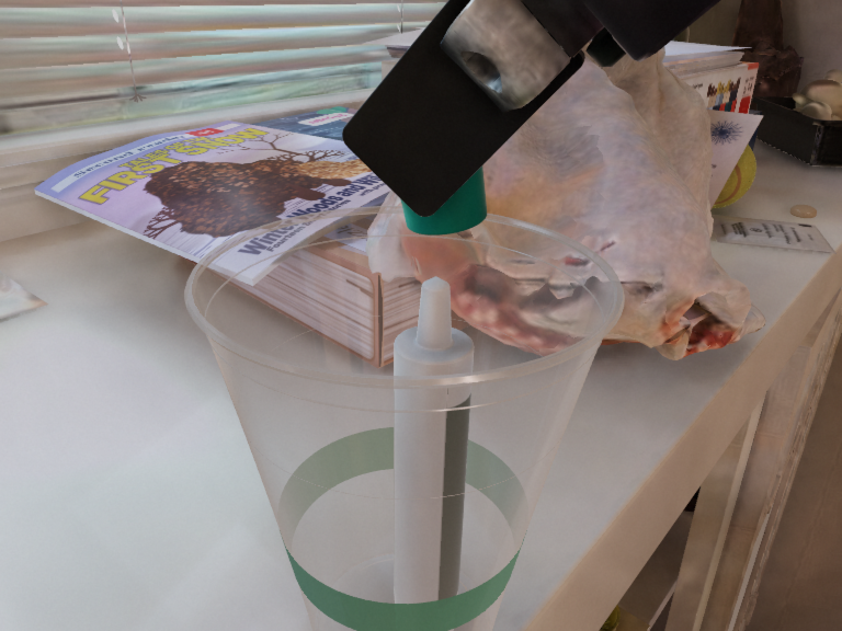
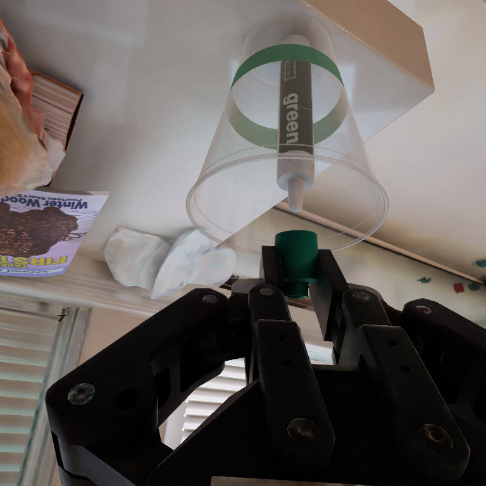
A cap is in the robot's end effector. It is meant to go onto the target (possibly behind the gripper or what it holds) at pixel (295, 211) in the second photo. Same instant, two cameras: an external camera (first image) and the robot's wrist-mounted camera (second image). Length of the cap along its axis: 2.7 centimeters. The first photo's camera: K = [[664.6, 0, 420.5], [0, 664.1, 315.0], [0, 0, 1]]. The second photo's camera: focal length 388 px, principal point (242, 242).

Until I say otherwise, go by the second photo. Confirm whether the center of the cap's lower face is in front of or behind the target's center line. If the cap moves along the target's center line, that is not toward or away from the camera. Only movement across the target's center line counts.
in front

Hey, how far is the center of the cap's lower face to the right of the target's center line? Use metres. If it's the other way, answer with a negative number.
+0.0001

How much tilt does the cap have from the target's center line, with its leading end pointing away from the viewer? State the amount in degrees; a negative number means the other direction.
-11.1
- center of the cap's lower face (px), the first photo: (447, 220)
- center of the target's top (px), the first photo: (436, 278)
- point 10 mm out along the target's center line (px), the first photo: (437, 234)
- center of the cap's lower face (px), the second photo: (295, 234)
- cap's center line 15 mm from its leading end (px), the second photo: (295, 268)
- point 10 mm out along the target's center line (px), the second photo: (295, 230)
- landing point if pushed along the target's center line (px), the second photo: (295, 208)
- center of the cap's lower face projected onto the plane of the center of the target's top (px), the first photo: (444, 279)
